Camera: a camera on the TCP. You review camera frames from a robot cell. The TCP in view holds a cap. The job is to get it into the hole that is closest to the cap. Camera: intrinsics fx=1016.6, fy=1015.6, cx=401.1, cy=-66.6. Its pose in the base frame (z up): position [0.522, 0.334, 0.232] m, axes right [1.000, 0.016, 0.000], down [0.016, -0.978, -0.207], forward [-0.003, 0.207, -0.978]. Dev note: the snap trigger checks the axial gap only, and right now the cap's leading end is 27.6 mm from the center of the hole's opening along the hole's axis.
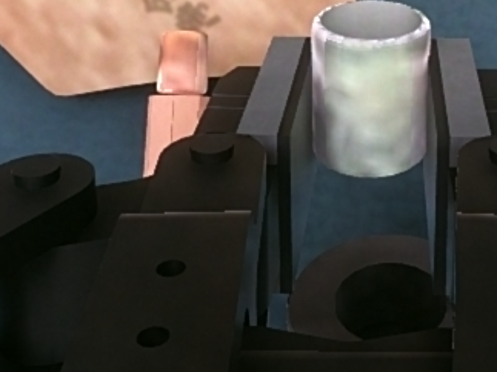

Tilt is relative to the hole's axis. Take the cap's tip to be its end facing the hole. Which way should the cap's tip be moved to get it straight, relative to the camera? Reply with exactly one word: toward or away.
away
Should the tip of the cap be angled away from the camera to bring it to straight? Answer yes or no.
yes
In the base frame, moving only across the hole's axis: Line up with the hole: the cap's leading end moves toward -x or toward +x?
+x
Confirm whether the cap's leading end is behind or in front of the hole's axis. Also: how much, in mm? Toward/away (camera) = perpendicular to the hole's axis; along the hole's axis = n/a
behind, 2.2 mm
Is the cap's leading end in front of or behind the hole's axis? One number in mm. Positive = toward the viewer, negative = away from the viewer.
-2.2
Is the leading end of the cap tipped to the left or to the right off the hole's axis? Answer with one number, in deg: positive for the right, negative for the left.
0
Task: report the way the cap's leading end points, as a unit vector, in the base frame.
[-0.01, -0.87, -0.49]
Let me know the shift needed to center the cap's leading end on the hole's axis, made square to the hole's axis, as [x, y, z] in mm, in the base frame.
[3.5, -1.2, 1.7]
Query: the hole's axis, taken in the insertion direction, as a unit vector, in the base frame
[0.00, -0.82, -0.57]
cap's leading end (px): [369, 150]
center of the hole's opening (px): [390, 301]
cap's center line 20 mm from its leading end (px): [371, 29]
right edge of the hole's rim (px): [447, 301]
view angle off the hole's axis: 47 degrees
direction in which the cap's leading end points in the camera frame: [-0.02, 0.95, 0.30]
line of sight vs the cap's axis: 61 degrees
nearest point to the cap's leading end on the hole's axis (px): [392, 158]
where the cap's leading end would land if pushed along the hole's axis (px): [369, 291]
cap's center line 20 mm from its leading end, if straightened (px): [370, 35]
